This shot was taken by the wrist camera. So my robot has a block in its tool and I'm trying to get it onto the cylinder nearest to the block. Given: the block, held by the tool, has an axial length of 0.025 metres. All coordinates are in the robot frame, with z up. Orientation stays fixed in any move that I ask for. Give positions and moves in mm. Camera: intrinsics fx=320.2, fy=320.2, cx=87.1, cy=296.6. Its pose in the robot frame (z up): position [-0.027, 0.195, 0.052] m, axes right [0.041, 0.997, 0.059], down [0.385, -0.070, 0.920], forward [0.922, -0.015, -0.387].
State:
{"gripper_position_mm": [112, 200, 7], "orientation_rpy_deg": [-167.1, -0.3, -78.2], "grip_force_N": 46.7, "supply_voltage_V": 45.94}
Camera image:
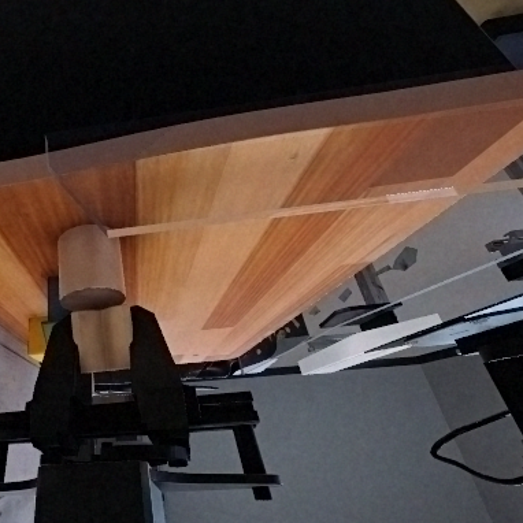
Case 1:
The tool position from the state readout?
[112, 200, 7]
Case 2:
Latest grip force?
46.7 N
